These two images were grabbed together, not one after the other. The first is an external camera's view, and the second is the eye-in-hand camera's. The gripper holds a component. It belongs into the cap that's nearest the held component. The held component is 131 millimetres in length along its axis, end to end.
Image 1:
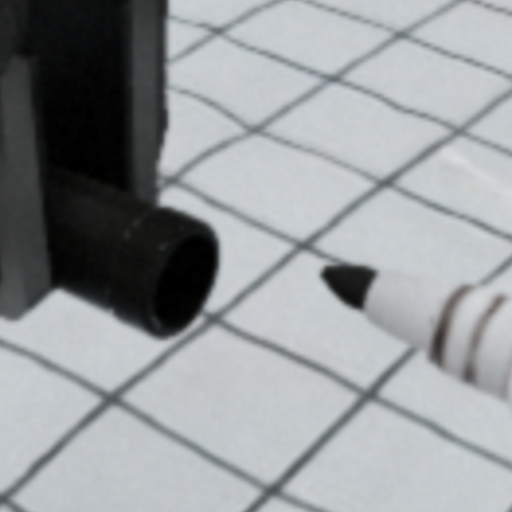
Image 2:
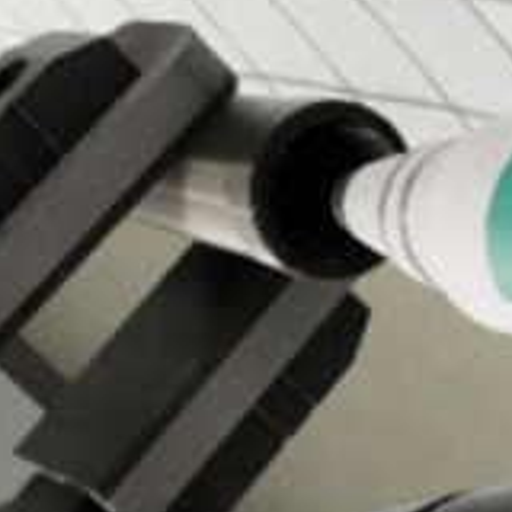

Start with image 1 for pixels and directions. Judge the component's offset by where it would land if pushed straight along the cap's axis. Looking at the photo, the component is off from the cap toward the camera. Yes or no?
No

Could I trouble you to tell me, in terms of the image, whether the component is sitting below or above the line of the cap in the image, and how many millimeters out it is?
Above, 7.8 mm

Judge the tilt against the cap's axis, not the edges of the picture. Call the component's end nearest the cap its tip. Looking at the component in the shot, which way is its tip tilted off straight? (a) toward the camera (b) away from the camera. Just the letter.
a

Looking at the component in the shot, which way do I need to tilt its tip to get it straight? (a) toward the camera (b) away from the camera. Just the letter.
b
